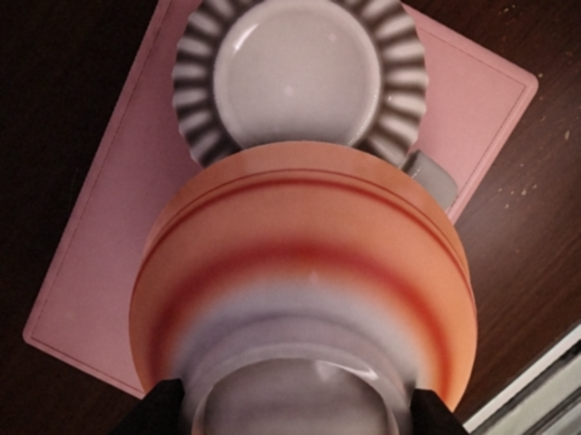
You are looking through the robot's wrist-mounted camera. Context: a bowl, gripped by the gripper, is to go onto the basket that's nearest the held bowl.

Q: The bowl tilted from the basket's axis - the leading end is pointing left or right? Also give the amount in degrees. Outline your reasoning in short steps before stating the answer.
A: Leading end at (301, 303)
50 mm back along its center line: (295, 412)
If it were straight, that would be at (295, 388)
The difference has a component of 0.6 px right
At about 4.24 px/mm, that's 0.6 / 4.24 = 0.1 mm
Its tail end leans asin(0.1 / 50) = 0° that way
Final answer: 0°
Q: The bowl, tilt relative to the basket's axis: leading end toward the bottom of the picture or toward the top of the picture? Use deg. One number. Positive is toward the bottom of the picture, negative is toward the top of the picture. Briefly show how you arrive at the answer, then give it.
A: Leading end at (301, 303)
50 mm back along its center line: (295, 412)
If it were straight, that would be at (295, 388)
The difference has a component of 26.0 px toward the bottom of the picture
At about 3.8 px/mm, that's 26.0 / 3.8 = 6.8 mm
Its tail end leans asin(6.8 / 50) = 8° that way, so its leading end points toward the top of the picture
Final answer: -8
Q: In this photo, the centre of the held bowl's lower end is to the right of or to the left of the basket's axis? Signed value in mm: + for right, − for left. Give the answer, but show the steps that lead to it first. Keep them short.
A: Leading end at (301, 303), basket at (255, 223)
Gap along the axis ≈ 80.3 mm
Pushed straight on, it lands at (305, 246)
Its miss has a component of 49.8 px right
Scale that way ≈ 1.81 px/mm
Offset = 49.8 / 1.81 = 27.5 mm
Final answer: 27.5
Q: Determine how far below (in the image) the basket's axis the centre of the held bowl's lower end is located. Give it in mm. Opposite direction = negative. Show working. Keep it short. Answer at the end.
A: Leading end at (301, 303), basket at (255, 223)
Gap along the axis ≈ 80.3 mm
Pushed straight on, it lands at (305, 246)
Its miss has a component of 22.1 px toward the bottom of the picture
Scale that way ≈ 1.77 px/mm
Offset = 22.1 / 1.77 = 12.5 mm
Final answer: 12.5
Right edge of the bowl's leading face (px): (466, 307)
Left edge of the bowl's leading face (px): (142, 300)
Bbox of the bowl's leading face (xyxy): [142, 140, 467, 429]
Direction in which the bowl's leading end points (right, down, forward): [0.05, -0.32, 0.95]
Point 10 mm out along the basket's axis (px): (252, 227)
